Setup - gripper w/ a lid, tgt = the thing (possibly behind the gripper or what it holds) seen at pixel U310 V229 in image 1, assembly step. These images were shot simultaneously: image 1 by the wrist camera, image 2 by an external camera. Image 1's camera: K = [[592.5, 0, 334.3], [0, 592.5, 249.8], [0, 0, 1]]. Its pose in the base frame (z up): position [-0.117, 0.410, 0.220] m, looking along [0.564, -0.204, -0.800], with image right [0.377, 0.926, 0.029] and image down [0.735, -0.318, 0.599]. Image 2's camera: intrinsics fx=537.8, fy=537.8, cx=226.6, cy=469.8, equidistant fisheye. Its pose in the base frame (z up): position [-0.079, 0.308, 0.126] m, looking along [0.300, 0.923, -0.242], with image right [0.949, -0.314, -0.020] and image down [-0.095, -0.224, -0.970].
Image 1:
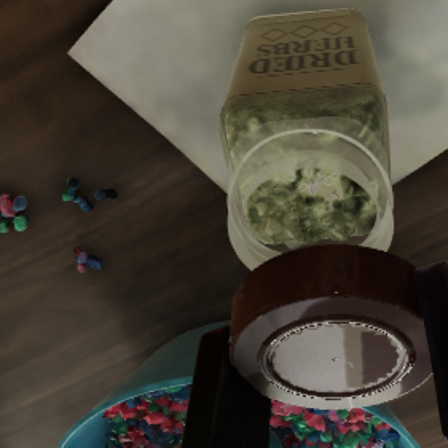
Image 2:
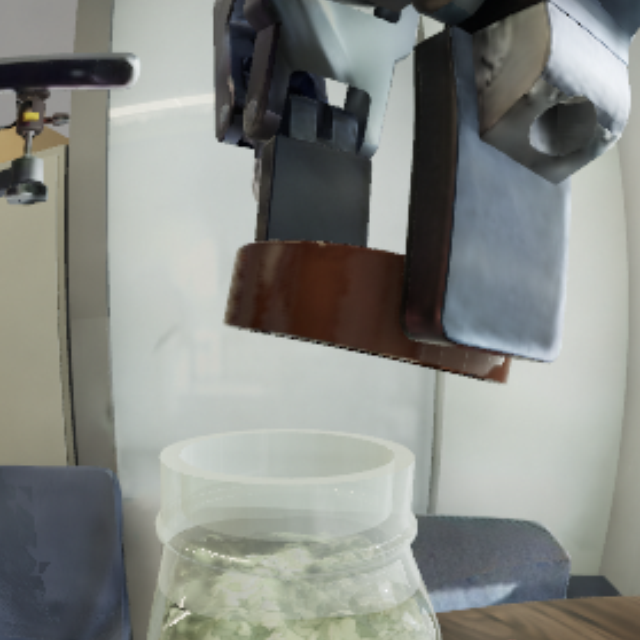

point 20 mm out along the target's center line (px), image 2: [286, 314]
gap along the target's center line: 0.0142 m
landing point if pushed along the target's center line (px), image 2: [363, 443]
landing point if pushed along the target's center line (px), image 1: [333, 271]

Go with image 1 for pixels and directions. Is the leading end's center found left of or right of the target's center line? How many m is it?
right, 0.0050 m

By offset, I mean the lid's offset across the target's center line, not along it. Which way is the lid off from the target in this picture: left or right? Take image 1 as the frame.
right
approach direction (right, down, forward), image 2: [0.02, 0.97, 0.24]
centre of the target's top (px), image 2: [287, 450]
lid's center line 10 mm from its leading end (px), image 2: [376, 290]

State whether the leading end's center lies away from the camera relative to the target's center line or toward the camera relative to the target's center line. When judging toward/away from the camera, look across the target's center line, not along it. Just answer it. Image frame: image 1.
away

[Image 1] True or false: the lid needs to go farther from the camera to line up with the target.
False
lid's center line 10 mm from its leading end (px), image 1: [336, 350]
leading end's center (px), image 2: [365, 353]
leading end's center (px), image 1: [335, 312]
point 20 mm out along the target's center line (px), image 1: [310, 286]

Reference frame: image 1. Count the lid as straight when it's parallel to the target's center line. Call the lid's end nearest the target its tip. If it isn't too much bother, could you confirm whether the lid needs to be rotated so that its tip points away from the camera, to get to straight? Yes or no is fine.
Yes

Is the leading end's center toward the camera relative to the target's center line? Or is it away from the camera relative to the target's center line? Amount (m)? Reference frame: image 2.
away, 0.0065 m

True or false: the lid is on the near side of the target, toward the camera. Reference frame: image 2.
False
